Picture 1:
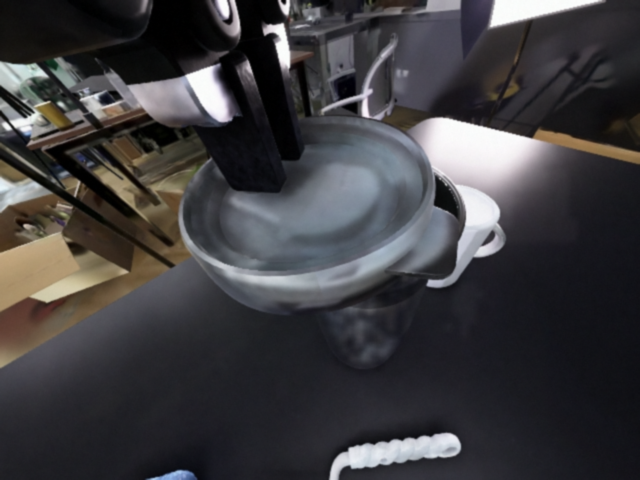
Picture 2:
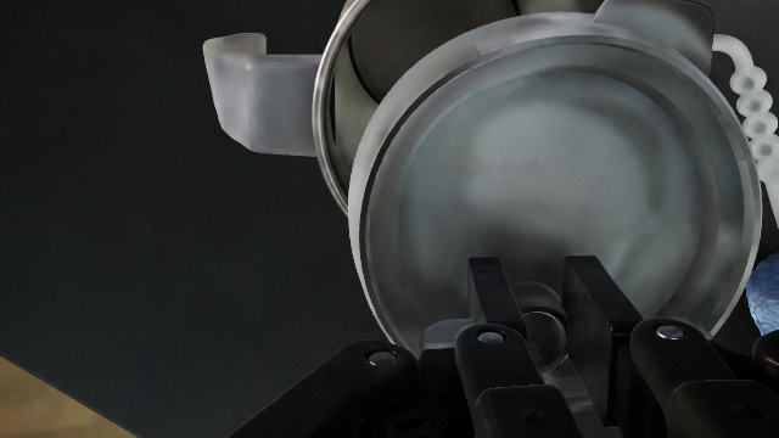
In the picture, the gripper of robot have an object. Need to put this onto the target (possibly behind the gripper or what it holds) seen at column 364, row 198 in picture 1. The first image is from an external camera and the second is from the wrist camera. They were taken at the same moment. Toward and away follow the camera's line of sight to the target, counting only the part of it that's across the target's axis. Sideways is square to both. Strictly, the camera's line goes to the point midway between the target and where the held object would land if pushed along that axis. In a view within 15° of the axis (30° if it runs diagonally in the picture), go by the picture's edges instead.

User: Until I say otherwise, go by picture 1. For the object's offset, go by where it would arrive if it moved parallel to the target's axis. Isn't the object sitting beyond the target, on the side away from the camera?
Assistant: No
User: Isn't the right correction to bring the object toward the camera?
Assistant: No
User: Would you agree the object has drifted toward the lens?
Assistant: Yes
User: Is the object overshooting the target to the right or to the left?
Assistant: left
